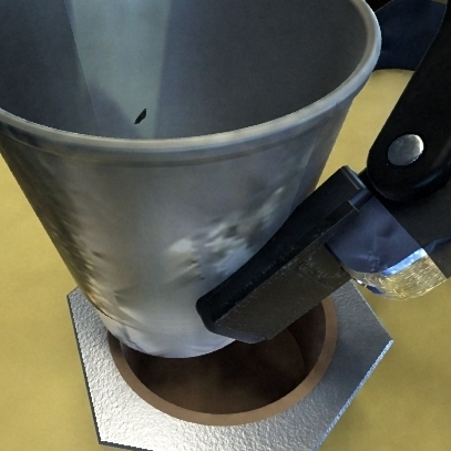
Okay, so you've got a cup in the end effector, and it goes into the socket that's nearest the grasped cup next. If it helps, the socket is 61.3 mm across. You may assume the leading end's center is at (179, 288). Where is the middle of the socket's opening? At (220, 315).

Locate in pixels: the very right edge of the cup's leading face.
(261, 284)
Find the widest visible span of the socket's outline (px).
207
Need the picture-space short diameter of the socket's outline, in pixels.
174
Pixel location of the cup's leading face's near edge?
(182, 361)
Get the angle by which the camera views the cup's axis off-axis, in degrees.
37
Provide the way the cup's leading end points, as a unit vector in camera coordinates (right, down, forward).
[0.01, 0.56, 0.83]
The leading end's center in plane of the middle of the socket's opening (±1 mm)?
no
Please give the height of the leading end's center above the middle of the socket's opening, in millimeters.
6.4
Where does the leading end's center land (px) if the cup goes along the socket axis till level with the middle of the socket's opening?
(181, 300)
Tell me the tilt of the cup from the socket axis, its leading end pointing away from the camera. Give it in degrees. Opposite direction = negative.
-1
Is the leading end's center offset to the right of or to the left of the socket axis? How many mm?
11.6 mm left
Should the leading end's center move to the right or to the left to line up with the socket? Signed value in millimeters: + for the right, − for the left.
11.6
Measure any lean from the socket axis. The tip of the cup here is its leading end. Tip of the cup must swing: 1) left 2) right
2
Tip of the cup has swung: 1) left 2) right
1
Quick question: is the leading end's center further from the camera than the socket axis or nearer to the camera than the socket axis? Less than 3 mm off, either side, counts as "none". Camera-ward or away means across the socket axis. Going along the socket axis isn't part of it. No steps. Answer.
further
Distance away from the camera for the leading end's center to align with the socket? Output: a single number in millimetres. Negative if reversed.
-6.6
